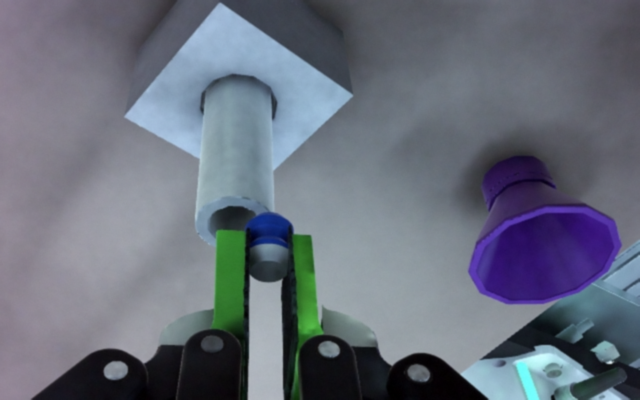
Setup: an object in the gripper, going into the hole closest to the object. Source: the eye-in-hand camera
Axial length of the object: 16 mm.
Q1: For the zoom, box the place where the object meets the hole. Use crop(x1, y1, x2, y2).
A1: crop(160, 90, 370, 300)
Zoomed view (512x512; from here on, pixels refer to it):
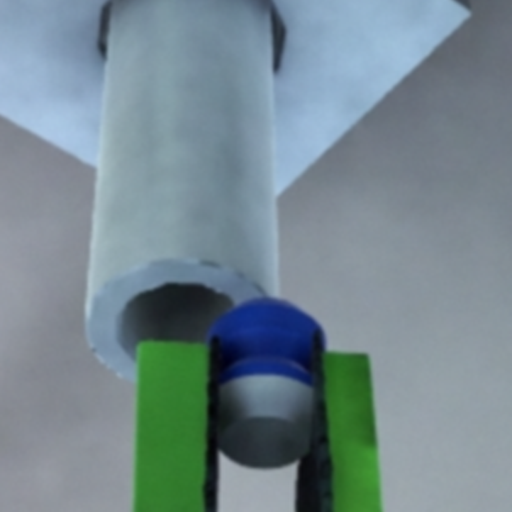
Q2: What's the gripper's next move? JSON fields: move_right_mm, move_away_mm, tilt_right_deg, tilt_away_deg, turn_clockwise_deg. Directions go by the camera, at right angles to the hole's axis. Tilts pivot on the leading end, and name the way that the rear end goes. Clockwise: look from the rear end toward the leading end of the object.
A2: {"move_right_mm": -9.4, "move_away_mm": 5.4, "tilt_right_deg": 2, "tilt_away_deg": -4, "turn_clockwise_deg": 0}
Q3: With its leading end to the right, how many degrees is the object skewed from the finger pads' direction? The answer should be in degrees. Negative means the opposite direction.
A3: 0.1
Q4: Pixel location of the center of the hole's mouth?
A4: (182, 330)
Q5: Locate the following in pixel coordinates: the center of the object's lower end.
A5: (266, 325)
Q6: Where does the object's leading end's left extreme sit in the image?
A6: (213, 324)
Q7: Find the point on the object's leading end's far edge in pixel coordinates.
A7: (266, 358)
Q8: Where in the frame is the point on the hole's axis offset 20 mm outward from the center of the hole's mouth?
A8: (179, 467)
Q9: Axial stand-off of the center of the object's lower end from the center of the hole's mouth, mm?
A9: 4 mm
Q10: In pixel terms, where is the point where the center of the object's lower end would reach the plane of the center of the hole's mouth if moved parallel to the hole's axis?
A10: (266, 296)
